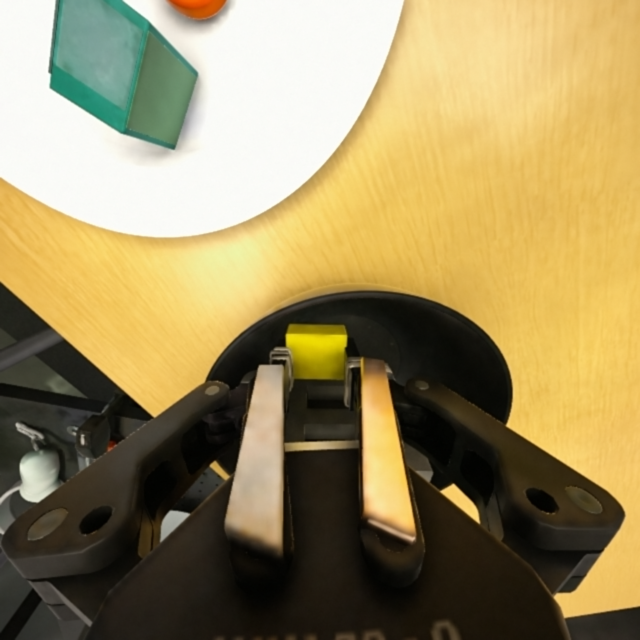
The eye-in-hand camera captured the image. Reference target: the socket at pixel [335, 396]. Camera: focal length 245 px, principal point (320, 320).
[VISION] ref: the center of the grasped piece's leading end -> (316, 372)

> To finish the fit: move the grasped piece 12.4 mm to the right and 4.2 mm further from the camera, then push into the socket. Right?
Not yet. Tilt the grasped piece's back end 6° nearer to the camera, pivoting on its leading end. Then make that move, and push it straight in.

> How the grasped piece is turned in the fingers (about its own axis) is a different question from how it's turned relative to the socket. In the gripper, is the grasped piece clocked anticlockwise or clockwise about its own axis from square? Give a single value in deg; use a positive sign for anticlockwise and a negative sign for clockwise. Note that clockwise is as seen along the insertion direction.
-2
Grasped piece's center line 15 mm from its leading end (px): (317, 349)
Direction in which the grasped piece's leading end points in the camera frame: [-0.02, 0.94, 0.35]
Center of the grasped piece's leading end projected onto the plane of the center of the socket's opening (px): (315, 400)
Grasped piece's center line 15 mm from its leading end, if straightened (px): (317, 351)
